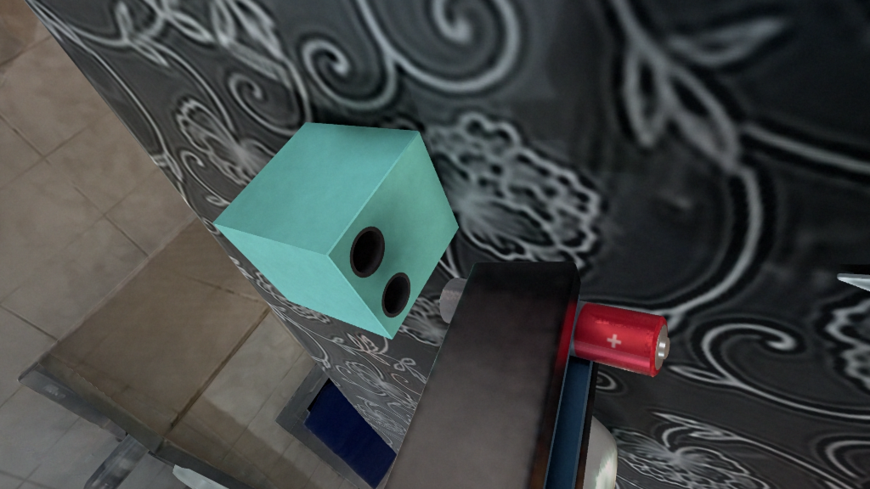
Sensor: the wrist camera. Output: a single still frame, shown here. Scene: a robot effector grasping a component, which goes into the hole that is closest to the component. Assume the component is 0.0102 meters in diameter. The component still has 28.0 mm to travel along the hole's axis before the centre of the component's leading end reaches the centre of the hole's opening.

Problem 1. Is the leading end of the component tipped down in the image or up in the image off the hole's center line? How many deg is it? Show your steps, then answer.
Leading end at (451, 299)
30 mm back along its center line: (583, 329)
If it were straight, that would be at (585, 339)
The difference has a component of 9.2 px up in the image
At about 5.38 px/mm, that's 9.2 / 5.38 = 1.7 mm
Its back end leans asin(1.7 / 30) = 3° that way, so its leading end points down in the image
Answer: Down, 3 degrees
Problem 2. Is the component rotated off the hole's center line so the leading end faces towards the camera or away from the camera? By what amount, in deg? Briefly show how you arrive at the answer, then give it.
Leading end at (451, 299)
30 mm back along its center line: (583, 329)
If it were straight, that would be at (585, 339)
The difference has a component of 3.8 px towards the camera
At about 1.17 px/mm, that's 3.8 / 1.17 = 3.2 mm
Its back end leans asin(3.2 / 30) = 6° that way, so its leading end points away from the camera
Answer: Away, 6 degrees
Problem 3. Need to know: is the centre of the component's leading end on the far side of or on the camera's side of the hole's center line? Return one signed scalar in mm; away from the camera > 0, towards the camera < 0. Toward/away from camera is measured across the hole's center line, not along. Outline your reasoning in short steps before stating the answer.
Leading end at (451, 299), hole at (368, 252)
Gap along the axis ≈ 28.0 mm
Pushed straight in, it lands at (357, 272)
Its miss has a component of 4.7 px towards the camera
Scale that way ≈ 2.5 px/mm
Offset = 4.7 / 2.5 = 1.9 mm
Answer: -1.9
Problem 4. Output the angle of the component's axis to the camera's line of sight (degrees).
56 degrees
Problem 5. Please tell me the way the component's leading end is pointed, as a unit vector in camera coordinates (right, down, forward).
[-0.79, -0.11, 0.61]
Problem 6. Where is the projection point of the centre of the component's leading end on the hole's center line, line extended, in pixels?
(461, 276)
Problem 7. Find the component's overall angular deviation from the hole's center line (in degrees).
7 degrees
